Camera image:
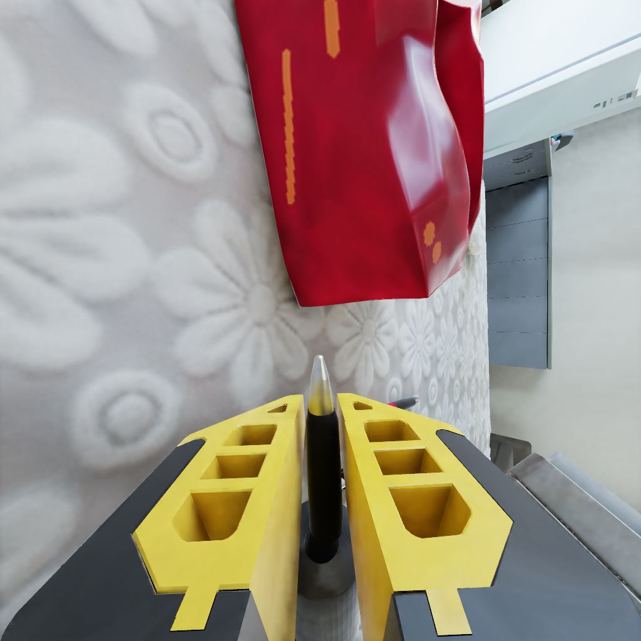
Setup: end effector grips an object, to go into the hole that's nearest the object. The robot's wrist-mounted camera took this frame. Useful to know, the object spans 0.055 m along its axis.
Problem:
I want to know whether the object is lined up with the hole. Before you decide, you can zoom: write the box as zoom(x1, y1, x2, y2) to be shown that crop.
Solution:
zoom(220, 380, 420, 580)
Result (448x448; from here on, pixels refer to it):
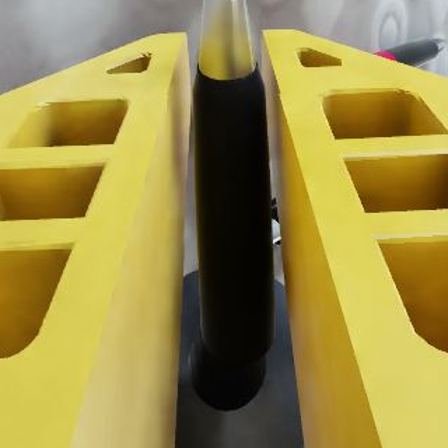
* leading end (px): (237, 327)
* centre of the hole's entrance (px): (226, 361)
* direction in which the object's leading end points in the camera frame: [0.04, 0.98, 0.19]
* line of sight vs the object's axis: 43°
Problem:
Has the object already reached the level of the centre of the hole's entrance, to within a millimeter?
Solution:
no
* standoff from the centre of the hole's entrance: 9.2 mm
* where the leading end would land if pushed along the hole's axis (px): (239, 362)
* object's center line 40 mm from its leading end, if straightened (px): (227, 126)
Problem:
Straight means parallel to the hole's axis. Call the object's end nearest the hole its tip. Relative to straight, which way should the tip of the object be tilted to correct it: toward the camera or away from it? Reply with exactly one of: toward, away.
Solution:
away
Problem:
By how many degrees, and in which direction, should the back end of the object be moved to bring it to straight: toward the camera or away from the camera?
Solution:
16°, toward the camera
